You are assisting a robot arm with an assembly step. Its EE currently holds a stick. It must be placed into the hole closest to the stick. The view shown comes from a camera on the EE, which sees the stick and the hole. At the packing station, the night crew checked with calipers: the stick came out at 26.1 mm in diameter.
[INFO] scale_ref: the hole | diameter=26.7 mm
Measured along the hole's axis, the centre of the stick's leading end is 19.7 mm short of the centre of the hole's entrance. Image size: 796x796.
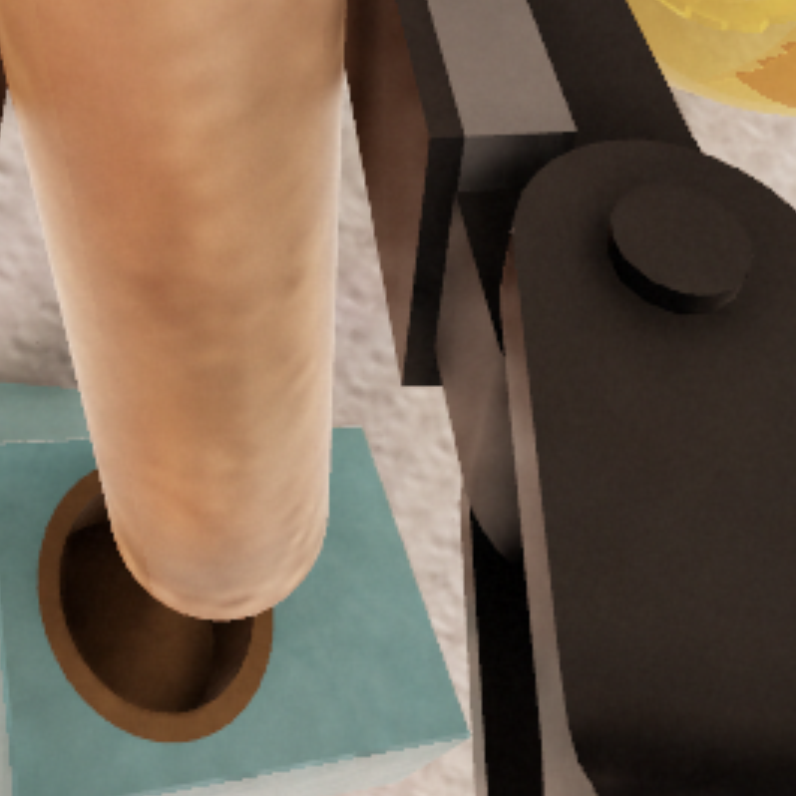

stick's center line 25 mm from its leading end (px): (207, 393)
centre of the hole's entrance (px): (158, 588)
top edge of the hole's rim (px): (157, 481)
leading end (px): (218, 500)
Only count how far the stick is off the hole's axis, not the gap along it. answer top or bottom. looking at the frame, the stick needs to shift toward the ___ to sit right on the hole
bottom
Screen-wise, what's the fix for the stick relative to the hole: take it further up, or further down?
Take it further down on the screen.
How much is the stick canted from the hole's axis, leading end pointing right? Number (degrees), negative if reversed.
+25.7
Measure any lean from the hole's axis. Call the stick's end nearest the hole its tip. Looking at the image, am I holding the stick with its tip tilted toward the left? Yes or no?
No
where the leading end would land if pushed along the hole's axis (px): (159, 566)
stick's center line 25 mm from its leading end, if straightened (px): (308, 397)
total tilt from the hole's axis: 25.7 deg
